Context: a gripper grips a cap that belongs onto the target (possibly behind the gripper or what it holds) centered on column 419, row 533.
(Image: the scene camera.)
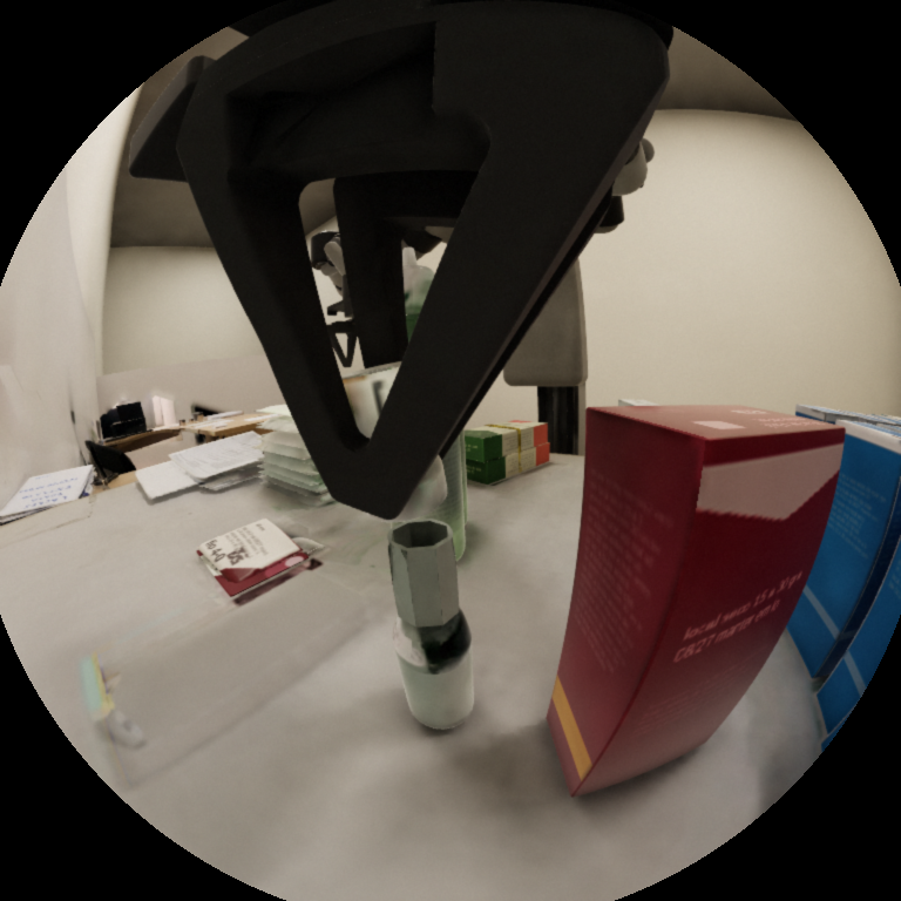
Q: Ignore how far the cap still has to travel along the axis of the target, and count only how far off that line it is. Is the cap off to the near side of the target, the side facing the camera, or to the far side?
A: near
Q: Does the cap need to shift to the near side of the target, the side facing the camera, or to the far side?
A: far
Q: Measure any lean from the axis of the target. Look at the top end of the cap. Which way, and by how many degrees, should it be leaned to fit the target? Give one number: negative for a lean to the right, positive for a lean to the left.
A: -7.5°
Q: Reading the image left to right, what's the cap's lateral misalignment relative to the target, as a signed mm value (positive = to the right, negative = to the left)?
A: -2.6 mm
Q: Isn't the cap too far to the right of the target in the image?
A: No
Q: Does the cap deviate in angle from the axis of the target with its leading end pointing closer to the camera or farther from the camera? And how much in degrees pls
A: 5.3 degrees farther
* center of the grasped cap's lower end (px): (404, 498)
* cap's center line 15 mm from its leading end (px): (389, 436)
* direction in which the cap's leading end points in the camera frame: [0.17, 0.93, 0.33]
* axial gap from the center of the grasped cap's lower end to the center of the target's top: 10.0 mm
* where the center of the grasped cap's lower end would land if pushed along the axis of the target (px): (409, 536)
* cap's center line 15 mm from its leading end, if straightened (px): (398, 433)
